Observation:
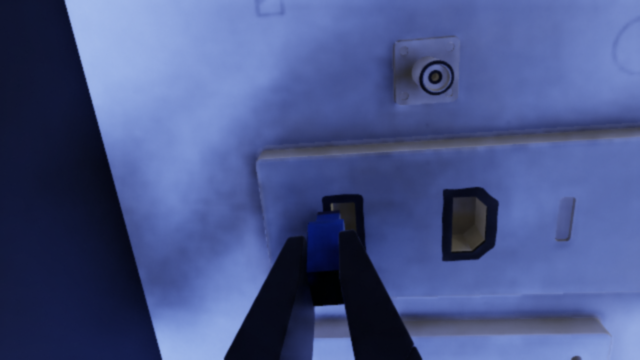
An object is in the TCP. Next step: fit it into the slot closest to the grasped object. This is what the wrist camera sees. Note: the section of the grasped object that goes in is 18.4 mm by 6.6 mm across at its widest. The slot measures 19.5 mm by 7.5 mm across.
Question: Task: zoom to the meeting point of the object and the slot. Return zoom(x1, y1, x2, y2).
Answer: zoom(260, 180, 420, 340)
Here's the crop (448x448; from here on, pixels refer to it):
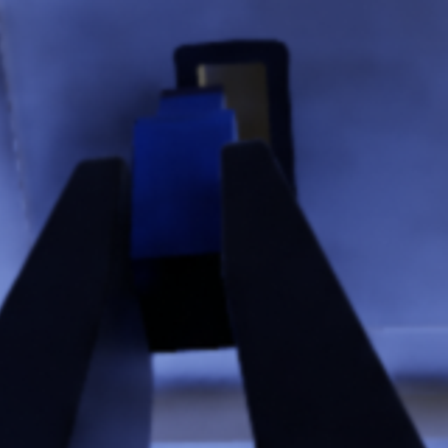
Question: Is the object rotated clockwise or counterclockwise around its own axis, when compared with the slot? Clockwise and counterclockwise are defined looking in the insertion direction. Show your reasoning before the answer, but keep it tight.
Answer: Across its leading end, its midline runs from (173, 168) to (234, 162)
Matched to the slot, that would run from (172, 166) to (234, 164)
So it's rolled about 3° counterclockwise
So: counterclockwise
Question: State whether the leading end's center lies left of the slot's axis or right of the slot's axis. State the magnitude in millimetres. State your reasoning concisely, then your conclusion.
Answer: Leading end at (203, 165), slot at (236, 144)
Gap along the axis ≈ 3.2 mm
Pushed straight in, it lands at (204, 151)
Its miss has a component of 31.5 px left
Scale that way ≈ 9.12 px/mm
Offset = 31.5 / 9.12 = 3.5 mm
So: 3.5 mm left
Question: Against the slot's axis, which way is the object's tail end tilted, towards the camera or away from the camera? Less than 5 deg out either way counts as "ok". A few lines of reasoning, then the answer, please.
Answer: If it were straight, the object would be seen about 29° from end-on
It's seen about 28° from end-on
Its tail end leans 29 - 28 = 1° towards the camera, so its leading end points away from the camera
So: ok
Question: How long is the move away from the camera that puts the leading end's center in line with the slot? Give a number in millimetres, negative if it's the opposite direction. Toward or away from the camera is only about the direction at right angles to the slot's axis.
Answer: -1.1
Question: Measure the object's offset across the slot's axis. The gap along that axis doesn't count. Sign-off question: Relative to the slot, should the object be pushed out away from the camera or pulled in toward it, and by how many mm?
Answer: In toward the camera, 1.1 mm
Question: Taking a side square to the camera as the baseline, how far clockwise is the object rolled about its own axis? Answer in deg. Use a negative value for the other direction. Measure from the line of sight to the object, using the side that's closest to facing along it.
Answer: -12
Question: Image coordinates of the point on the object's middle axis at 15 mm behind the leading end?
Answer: (196, 238)
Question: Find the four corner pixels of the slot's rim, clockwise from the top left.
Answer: (195, 64), (266, 61), (275, 221), (208, 223)
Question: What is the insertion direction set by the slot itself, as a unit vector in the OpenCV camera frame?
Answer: [0.07, -0.35, 0.93]
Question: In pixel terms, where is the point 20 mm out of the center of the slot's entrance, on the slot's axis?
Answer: (232, 244)
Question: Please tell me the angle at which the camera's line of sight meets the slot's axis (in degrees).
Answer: 28
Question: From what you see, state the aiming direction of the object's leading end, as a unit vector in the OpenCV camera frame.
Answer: [0.07, -0.33, 0.94]
